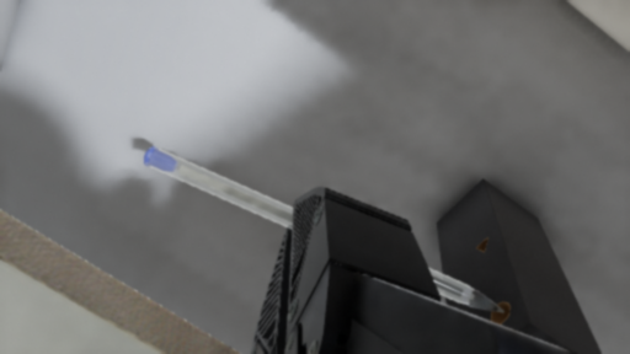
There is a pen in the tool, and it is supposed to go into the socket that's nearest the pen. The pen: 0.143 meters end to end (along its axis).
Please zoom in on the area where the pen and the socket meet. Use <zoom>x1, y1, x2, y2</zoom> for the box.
<zoom>410, 214, 550, 354</zoom>
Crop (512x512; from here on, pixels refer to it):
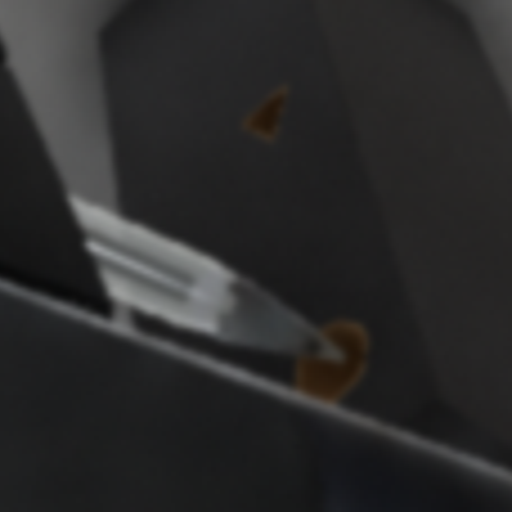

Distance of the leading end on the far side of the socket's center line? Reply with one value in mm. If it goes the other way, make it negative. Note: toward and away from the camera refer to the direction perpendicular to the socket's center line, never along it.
-4.0

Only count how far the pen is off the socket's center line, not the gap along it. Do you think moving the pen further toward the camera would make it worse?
Yes

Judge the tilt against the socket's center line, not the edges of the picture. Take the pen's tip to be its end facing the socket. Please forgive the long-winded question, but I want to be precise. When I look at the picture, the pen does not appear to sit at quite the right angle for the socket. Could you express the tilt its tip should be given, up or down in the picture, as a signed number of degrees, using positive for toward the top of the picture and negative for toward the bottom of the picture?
-10°

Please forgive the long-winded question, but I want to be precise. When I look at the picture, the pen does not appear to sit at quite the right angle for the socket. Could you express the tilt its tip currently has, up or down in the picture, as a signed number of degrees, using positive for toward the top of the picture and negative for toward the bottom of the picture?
+10°

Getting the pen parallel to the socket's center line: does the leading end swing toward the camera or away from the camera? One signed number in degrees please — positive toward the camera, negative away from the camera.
-7

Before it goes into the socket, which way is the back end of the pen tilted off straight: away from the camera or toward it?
The back end is tilted 7° away from the camera.
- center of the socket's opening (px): (330, 363)
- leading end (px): (341, 357)
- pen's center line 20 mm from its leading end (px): (164, 278)
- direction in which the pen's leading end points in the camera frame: [0.91, 0.41, 0.03]
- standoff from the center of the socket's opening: 2.2 mm
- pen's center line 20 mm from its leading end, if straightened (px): (190, 254)
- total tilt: 12°
